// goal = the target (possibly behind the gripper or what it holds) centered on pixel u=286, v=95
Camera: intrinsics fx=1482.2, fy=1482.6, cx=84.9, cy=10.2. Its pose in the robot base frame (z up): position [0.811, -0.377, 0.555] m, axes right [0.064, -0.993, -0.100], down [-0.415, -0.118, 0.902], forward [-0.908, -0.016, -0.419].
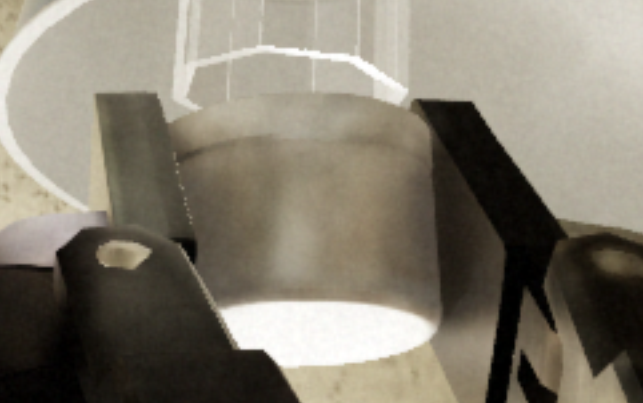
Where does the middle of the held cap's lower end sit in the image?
(287, 146)

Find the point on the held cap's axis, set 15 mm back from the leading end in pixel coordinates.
(295, 275)

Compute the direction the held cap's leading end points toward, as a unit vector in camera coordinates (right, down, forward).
[0.00, -0.89, 0.45]

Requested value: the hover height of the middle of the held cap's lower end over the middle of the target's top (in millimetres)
4

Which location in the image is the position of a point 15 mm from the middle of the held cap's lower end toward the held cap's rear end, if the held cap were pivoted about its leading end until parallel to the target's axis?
(281, 276)

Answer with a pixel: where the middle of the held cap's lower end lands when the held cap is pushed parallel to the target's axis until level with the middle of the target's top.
(289, 111)

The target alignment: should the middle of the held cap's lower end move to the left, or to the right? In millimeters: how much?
0 mm

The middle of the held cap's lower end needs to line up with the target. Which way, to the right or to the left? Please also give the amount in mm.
0 mm

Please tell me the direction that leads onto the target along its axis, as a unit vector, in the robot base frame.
[0.00, 0.00, -1.00]

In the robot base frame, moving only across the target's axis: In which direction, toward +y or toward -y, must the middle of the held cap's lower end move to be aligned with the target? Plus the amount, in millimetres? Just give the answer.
1 mm +y

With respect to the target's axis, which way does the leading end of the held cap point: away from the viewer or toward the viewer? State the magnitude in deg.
1.4° away

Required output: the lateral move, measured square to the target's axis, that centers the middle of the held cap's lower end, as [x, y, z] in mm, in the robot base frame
[4.5, 1.2, 0.0]

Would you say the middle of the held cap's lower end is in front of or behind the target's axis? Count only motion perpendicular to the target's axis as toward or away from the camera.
behind

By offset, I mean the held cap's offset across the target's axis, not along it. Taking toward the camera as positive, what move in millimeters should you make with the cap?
5 mm

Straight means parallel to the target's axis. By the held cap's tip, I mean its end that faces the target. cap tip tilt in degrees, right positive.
-5.8

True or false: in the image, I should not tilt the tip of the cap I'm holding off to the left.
True
